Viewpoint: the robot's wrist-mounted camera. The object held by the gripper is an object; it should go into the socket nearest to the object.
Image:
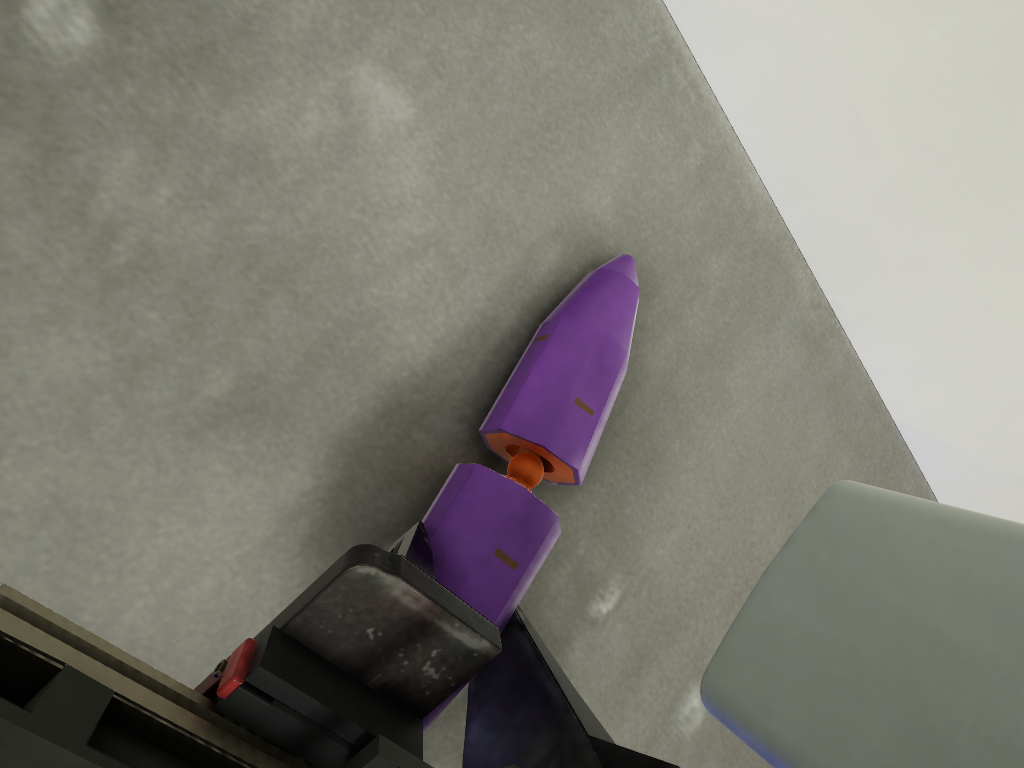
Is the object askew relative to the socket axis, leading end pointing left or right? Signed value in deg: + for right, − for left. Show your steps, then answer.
Leading end at (534, 455)
30 mm back along its center line: (482, 541)
If it were straight, that would be at (489, 546)
The difference has a component of 8.6 px left
At about 3.53 px/mm, that's 8.6 / 3.53 = 2.4 mm
Its tail end leans asin(2.4 / 30) = 5° that way, so its leading end points right
Answer: 5
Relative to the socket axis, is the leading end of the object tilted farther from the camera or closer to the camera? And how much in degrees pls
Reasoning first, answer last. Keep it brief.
If it were straight, the object would be seen about 74° from end-on
It's seen about 71° from end-on
Its tail end leans 74 - 71 = 3° closer to the camera, so its leading end points farther from the camera
Answer: 3° farther
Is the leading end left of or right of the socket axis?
Right
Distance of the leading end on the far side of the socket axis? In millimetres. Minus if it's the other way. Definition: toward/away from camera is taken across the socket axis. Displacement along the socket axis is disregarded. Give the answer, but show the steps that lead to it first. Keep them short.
Leading end at (534, 455), socket at (529, 458)
Gap along the axis ≈ 0.6 mm
Pushed straight in, it lands at (535, 454)
Its miss has a component of 6.1 px closer to the camera
Scale that way ≈ 0.89 px/mm
Offset = 6.1 / 0.89 = 6.9 mm
Answer: -6.9
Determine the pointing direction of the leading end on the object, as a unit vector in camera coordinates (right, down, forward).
[0.51, -0.77, 0.40]
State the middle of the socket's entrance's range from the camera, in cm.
19.2 cm
